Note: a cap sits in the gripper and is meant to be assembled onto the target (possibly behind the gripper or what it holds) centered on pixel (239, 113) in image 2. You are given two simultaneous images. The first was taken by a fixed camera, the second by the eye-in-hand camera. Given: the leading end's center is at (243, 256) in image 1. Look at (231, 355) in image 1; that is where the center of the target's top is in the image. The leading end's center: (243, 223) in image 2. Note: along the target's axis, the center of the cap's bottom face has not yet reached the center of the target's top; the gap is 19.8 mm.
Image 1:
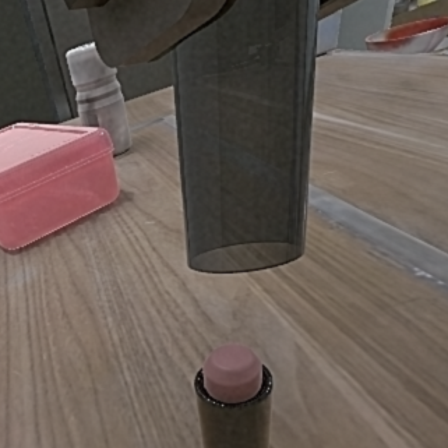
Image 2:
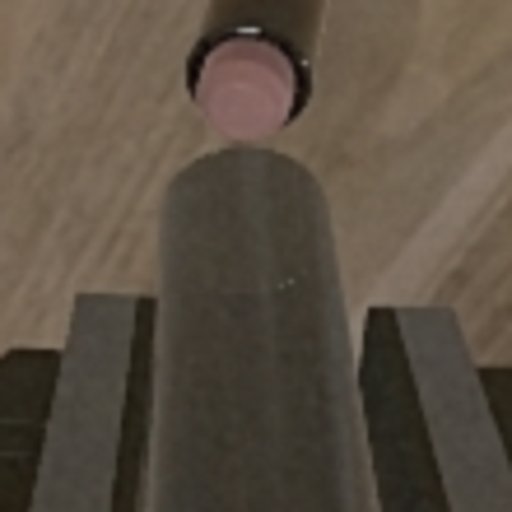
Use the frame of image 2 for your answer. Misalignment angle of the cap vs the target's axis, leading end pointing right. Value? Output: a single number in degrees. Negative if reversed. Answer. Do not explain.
-8
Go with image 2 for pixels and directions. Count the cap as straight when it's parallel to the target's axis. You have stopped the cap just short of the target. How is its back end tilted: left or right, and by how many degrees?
Right, 8°
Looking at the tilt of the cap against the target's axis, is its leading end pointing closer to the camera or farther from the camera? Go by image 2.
Farther
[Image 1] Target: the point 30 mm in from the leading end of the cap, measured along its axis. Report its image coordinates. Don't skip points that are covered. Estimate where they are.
(239, 25)
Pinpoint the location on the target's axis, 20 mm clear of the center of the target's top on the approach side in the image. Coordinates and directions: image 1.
(227, 264)
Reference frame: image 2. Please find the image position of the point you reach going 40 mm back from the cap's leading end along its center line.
(259, 471)
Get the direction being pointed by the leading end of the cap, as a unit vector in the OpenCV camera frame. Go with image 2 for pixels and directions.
[-0.03, -0.39, 0.92]
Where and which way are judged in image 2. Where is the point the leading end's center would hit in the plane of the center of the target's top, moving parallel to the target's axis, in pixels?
(268, 118)
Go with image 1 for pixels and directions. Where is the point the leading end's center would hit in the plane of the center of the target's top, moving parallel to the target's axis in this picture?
(244, 346)
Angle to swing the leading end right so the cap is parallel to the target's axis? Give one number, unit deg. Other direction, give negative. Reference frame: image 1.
0
